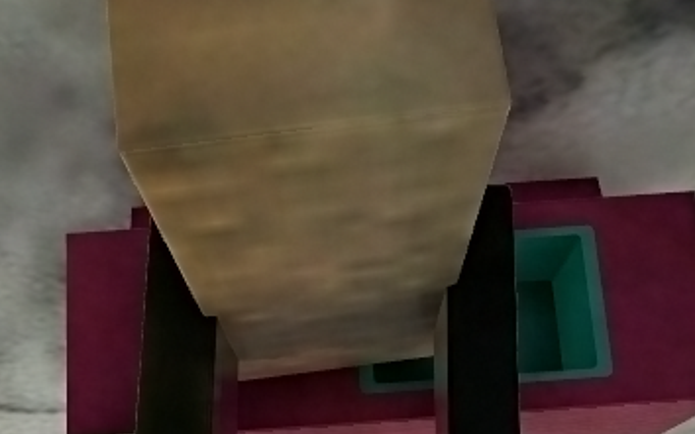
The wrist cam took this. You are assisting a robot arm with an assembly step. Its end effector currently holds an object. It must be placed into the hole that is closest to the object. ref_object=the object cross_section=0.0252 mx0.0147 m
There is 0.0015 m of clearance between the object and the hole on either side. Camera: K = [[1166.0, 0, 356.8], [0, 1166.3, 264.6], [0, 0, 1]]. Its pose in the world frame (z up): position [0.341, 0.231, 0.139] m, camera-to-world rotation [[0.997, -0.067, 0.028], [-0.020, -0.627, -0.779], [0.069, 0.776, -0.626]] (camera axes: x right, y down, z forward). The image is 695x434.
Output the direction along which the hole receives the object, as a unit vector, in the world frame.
[0.00, -0.92, -0.39]
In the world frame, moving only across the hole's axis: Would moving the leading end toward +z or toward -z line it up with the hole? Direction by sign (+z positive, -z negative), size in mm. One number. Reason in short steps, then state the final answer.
Move to the right ≈ 19.1 mm, along [1.00, -0.03, 0.07]
Move toward the bottom of the picture ≈ -0.9 mm, along [-0.07, -0.39, 0.92]
z: 19.1 × 0.07 + -0.9 × 0.92 = 0.5 mm
Final answer: +0.5
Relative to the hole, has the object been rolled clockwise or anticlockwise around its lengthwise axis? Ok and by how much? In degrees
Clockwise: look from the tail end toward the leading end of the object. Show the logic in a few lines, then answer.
Across its leading end, its midline runs from [230, 325] to [427, 300]
Matched to the hole, that would run from [229, 320] to [428, 305]
So it's rolled about 3° anticlockwise
Final answer: 3 degrees anticlockwise
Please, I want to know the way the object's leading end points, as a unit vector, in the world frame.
[0.01, -0.93, -0.38]
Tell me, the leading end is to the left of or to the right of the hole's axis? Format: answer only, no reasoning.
left
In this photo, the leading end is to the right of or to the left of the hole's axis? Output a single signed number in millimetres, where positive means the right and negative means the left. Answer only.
-19.1
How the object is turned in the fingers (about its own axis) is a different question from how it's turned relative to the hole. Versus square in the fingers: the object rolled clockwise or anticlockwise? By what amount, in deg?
8 degrees anticlockwise
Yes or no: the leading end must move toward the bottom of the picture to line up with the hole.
no
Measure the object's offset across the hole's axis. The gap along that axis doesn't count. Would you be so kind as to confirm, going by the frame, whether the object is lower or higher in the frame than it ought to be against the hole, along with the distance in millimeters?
Lower, 0.9 mm
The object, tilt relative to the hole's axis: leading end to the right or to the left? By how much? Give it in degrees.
0 degrees
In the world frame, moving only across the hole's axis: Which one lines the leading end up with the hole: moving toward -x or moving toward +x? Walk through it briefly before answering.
Move to the right ≈ 19.1 mm, along [1.00, -0.03, 0.07]
Move toward the bottom of the picture ≈ -0.9 mm, along [-0.07, -0.39, 0.92]
x: 19.1 × 1.0 + -0.9 × -0.07 = 19.2 mm
Final answer: +x
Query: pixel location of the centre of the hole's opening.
[479, 307]
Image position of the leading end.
[329, 312]
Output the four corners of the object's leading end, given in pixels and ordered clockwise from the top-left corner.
[224, 270], [419, 245], [436, 356], [236, 382]
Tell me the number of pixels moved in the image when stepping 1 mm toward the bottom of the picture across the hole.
7.6
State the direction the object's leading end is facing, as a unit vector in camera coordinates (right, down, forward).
[0.00, 0.29, 0.96]
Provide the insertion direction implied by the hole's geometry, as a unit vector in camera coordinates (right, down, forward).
[-0.01, 0.28, 0.96]
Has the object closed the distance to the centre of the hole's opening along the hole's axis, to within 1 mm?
yes
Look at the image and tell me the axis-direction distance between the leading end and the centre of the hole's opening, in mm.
0.5
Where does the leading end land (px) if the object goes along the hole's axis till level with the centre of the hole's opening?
[329, 313]
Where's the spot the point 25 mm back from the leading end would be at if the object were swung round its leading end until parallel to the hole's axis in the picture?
[325, 256]
